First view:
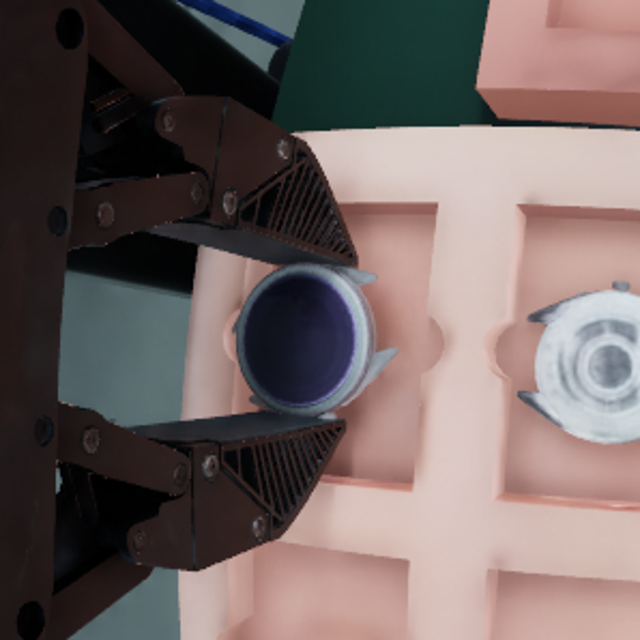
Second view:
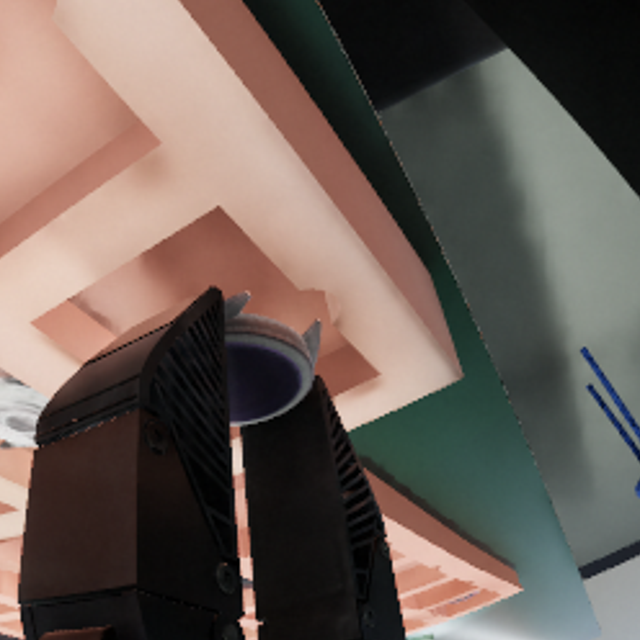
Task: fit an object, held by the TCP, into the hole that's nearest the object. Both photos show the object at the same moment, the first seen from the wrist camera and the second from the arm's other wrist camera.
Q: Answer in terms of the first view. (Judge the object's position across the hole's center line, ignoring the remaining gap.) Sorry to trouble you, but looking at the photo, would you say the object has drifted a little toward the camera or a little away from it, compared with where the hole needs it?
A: away
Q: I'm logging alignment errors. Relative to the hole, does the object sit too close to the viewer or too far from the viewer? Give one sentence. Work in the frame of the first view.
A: It sits too far from the viewer.
